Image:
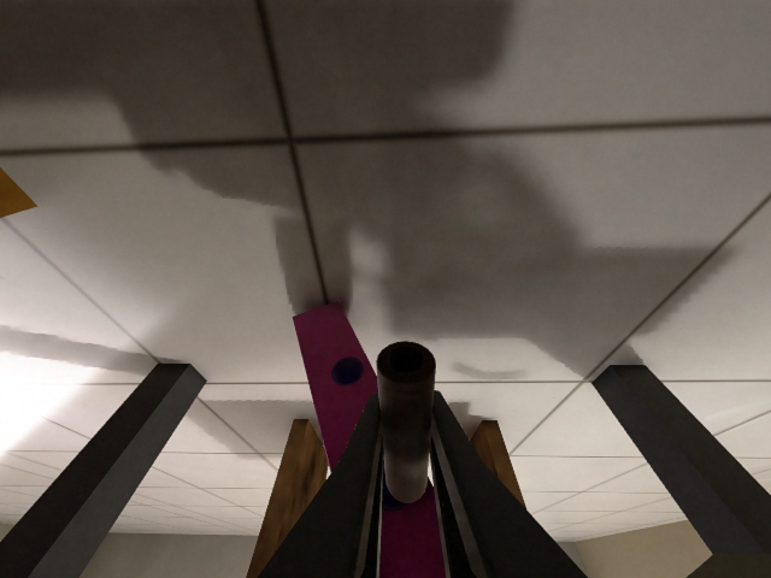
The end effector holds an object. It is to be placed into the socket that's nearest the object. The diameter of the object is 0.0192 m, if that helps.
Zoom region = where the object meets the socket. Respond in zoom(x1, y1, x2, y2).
zoom(320, 340, 530, 550)
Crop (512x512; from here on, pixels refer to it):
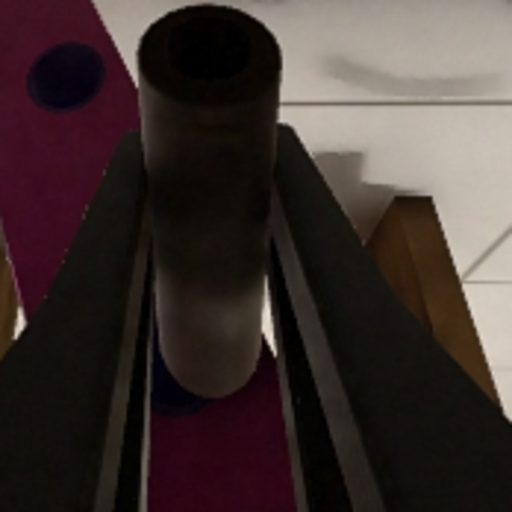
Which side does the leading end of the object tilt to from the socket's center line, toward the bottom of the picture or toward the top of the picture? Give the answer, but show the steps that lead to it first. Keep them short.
Leading end at (209, 336)
50 mm back along its center line: (208, 168)
If it were straight, that would be at (213, 241)
The difference has a component of 75.4 px toward the top of the picture
At about 7.44 px/mm, that's 75.4 / 7.44 = 10.1 mm
Its back end leans asin(10.1 / 50) = 12° that way, so its leading end points toward the bottom of the picture
Answer: Down
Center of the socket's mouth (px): (174, 340)
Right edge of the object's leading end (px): (260, 336)
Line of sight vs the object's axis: 23°
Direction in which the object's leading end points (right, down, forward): [0.04, 0.89, 0.46]
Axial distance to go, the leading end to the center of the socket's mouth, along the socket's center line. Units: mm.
Can't tell exactly from nearly end-on: about 0 to 16 mm. A side view would settle it.
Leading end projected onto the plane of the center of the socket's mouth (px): (209, 347)
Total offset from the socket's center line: 7.0 mm
